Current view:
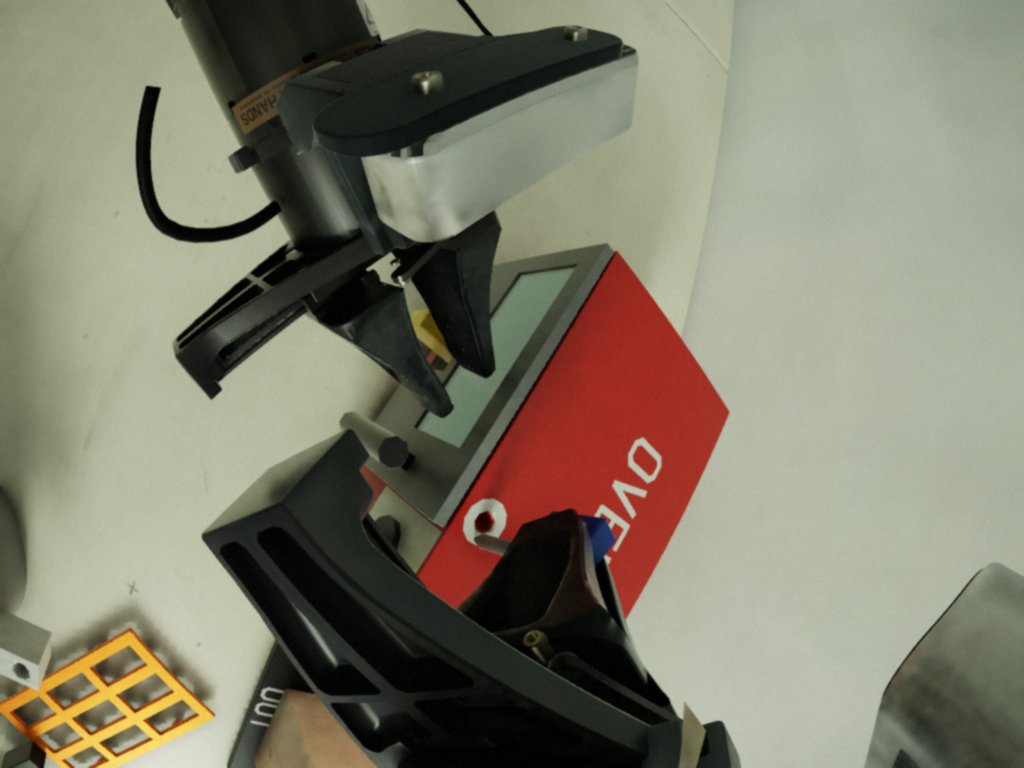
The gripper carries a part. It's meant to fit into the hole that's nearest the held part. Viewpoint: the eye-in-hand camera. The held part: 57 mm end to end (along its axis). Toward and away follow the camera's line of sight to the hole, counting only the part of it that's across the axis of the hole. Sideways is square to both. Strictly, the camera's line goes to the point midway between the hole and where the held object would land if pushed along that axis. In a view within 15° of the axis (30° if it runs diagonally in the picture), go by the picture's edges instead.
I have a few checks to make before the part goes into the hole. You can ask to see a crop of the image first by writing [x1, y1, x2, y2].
[420, 510, 520, 610]
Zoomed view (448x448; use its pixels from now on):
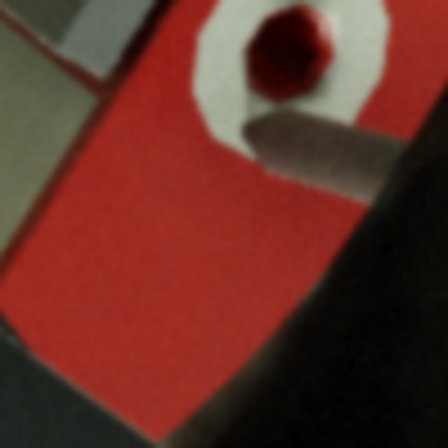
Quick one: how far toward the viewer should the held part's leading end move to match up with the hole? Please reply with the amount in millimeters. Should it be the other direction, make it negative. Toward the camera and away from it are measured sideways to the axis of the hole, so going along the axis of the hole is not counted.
0.0
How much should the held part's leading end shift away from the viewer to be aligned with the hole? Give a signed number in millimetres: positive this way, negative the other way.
0.0
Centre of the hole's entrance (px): (293, 55)
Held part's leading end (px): (249, 130)
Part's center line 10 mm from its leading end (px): (316, 150)
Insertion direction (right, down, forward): [-0.56, -0.10, 0.82]
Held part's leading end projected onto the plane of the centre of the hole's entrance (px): (243, 126)
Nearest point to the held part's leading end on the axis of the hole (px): (299, 59)
